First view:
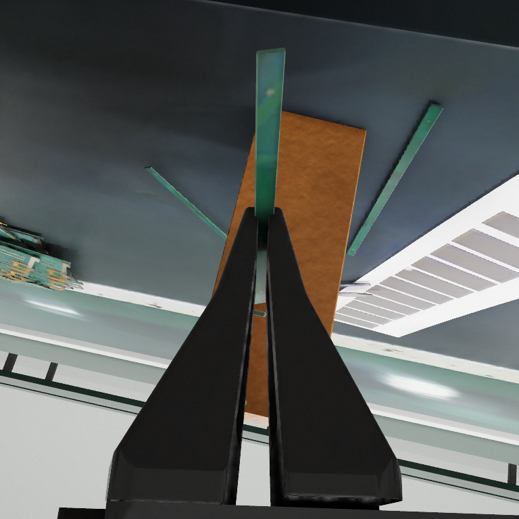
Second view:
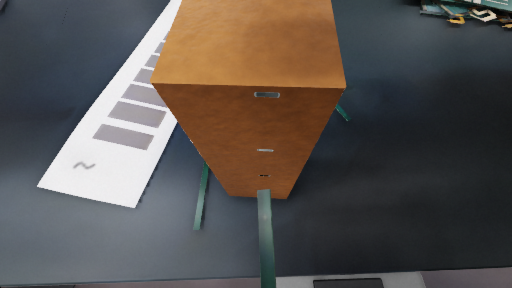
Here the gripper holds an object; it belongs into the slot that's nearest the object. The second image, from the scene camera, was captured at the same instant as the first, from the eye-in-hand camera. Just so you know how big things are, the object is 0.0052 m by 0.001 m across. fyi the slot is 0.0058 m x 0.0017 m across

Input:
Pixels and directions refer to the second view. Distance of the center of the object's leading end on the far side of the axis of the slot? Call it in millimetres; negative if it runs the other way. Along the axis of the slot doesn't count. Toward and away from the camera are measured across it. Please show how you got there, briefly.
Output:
The second view: leading end at (263, 189), slot at (265, 150)
The first view: leading end at (260, 301), slot at (257, 313)
Let g be the gap along the axis, d the offset away from the second view's camera, and s the offset to the right in the second view
s ≈ 0.1 mm
In the second view it looks 14.6 mm out along the axis: 0.91 g + 0.42 d = 14.6
In the first view it looks 4.1 mm out along the axis: 0.26 g + 0.96 d - 0.07 s = 4.1
Solving: g = 16.1 mm, d = -0.1 mm
Final answer: -0.1
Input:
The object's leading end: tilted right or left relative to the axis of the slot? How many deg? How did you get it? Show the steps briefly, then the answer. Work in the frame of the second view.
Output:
Leading end at (263, 189)
20 mm back along its center line: (266, 250)
If it were straight, that would be at (261, 251)
The difference has a component of 5.8 px right
At about 3.05 px/mm, that's 5.8 / 3.05 = 1.9 mm
Its rear end leans asin(1.9 / 20) = 5° that way, so its leading end points left
Final answer: 5 degrees left
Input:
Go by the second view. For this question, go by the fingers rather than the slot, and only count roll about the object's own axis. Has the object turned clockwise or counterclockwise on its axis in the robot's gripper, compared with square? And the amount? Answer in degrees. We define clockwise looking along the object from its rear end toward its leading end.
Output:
13 degrees counterclockwise
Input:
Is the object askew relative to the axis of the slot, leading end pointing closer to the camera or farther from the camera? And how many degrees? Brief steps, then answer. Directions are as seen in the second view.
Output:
If it were straight, the object would be seen about 76° from end-on
It's seen about 83° from end-on
Its rear end leans 83 - 76 = 7° farther from the camera, so its leading end points closer to the camera
Final answer: 7 degrees closer
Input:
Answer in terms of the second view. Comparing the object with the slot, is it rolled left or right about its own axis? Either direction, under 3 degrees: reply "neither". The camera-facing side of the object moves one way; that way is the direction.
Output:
Left
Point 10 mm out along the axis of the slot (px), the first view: (259, 306)
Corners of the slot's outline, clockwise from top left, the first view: (250, 309), (265, 312), (264, 316), (249, 313)
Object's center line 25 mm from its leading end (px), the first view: (262, 269)
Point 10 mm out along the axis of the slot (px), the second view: (264, 173)
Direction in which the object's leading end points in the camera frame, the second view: [-0.04, -0.94, 0.34]
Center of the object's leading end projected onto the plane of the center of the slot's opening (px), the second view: (265, 150)
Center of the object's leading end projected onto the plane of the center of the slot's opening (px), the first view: (257, 313)
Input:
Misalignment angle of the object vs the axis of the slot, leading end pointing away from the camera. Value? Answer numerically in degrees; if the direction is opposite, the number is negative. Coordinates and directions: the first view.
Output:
-7
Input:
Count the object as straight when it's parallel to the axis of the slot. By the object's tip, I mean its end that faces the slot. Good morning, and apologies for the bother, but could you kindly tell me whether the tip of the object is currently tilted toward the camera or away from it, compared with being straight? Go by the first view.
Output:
Toward
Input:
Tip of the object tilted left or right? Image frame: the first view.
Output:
Right
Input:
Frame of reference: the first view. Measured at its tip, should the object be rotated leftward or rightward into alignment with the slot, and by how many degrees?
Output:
Leftward, 6°
